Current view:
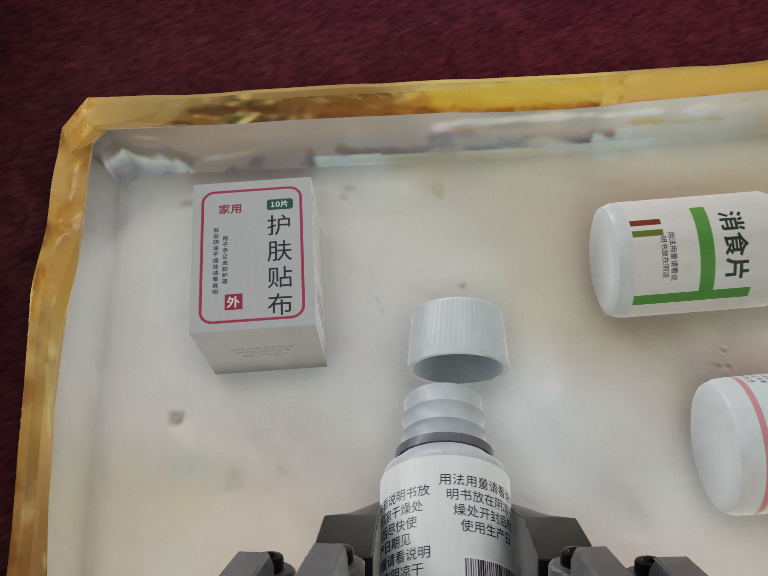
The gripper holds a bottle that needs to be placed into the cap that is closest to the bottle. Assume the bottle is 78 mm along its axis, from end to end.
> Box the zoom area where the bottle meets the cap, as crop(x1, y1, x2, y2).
crop(350, 236, 690, 576)
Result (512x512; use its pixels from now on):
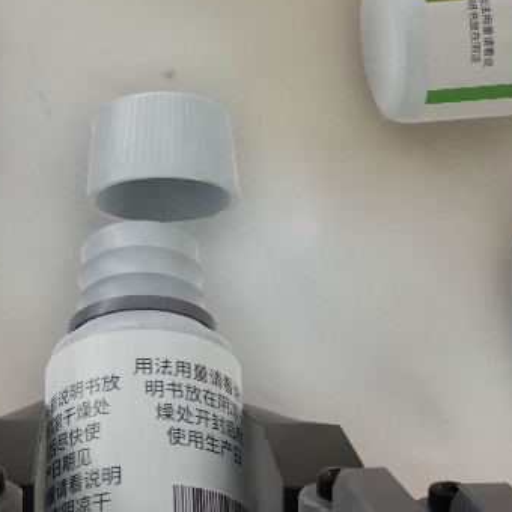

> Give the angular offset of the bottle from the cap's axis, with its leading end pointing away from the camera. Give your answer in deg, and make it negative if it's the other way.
+14
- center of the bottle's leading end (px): [139, 251]
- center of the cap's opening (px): [162, 200]
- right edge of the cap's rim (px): [232, 200]
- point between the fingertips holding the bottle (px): [141, 417]
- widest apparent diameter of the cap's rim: 138 px
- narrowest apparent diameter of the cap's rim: 45 px
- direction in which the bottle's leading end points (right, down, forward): [0.02, -0.79, 0.62]
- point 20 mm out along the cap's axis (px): [164, 306]
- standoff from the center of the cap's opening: 9.7 mm
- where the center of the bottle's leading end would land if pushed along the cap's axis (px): [139, 201]
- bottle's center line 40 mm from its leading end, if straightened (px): [141, 478]
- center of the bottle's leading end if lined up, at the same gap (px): [163, 251]
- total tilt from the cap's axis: 14°
